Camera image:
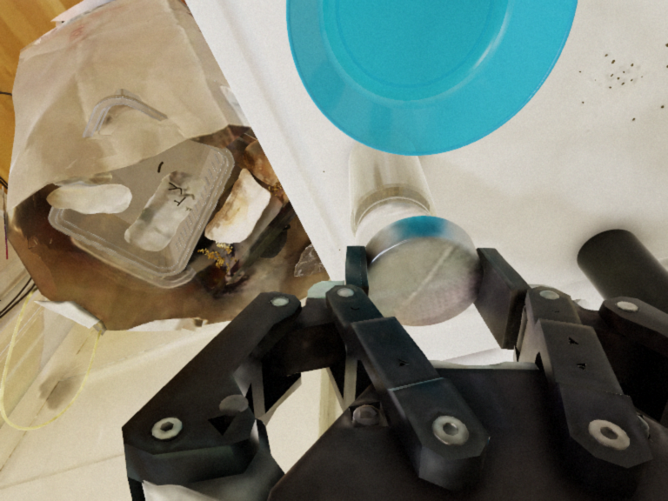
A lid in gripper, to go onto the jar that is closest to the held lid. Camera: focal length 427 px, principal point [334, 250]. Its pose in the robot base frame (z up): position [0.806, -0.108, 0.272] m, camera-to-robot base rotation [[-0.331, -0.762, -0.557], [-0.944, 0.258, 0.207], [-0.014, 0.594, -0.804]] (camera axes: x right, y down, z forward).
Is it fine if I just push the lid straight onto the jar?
Not yet. Shift the lid 0.007 m left and 0.009 m away from the camera. Then push it straight on.
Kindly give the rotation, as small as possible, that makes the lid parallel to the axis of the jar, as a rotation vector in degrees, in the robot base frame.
[1, 1, 0]
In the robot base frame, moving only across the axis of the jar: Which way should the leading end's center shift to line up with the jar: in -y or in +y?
+y
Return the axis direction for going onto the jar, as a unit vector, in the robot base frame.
[0.00, 0.00, -1.00]
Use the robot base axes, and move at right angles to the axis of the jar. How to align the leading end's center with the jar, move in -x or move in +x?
-x
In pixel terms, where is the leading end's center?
[417, 262]
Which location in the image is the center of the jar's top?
[397, 244]
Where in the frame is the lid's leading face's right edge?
[475, 251]
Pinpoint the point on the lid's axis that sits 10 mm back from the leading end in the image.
[420, 279]
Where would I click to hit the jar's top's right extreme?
[440, 236]
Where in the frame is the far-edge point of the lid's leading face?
[424, 301]
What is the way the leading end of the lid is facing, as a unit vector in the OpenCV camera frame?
[0.02, -0.61, 0.79]
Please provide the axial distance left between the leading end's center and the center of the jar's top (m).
0.026
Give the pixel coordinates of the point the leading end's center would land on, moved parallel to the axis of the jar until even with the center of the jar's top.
[408, 225]
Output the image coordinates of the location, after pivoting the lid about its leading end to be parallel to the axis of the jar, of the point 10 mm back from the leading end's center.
[421, 278]
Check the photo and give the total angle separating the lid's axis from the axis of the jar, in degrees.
1.1
